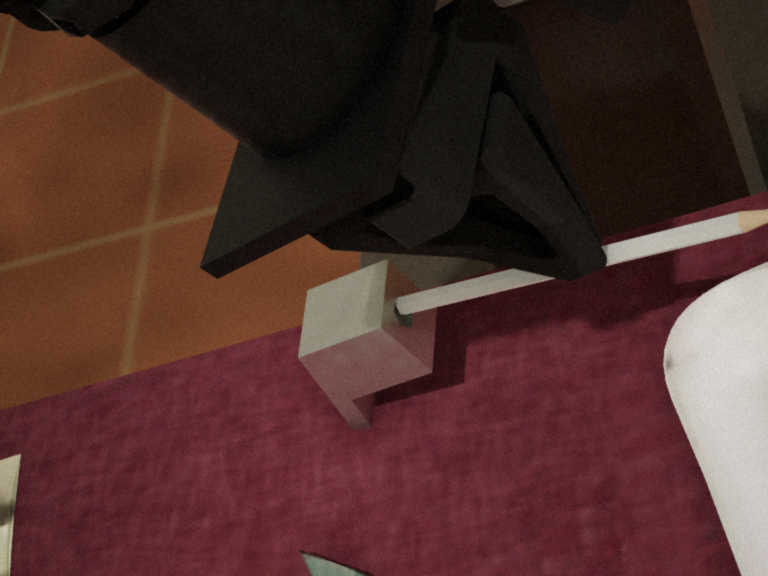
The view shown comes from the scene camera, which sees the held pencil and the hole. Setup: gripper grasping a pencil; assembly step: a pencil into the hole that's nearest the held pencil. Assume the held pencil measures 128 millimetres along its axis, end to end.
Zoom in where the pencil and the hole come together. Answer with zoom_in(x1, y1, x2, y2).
zoom_in(360, 250, 480, 370)
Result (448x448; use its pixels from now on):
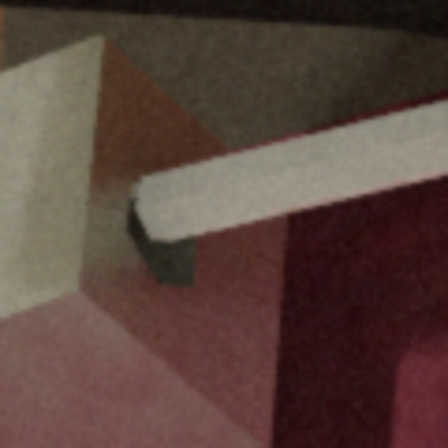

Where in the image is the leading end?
[156, 209]

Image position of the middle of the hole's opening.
[162, 235]

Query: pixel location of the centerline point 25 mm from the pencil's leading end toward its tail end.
[403, 148]

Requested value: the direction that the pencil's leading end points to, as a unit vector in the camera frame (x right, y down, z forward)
[-0.79, 0.20, 0.57]

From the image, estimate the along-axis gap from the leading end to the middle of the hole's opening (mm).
1.7 mm

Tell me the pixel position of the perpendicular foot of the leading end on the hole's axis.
[178, 229]

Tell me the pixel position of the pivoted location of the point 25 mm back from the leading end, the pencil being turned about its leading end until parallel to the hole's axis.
[404, 117]

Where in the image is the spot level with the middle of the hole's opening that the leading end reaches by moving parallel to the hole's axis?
[140, 215]

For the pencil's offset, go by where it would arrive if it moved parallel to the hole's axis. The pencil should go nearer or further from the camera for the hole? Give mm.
Further, 2.3 mm.

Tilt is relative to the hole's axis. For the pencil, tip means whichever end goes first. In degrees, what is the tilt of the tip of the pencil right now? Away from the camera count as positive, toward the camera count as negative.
+4°

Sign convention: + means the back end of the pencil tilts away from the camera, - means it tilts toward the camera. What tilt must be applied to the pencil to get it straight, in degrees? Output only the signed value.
+4

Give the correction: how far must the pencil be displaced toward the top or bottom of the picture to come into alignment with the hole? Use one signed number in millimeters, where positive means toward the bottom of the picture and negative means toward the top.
+2.2 mm

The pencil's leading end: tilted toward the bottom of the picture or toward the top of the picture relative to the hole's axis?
Up

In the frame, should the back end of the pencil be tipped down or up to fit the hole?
up
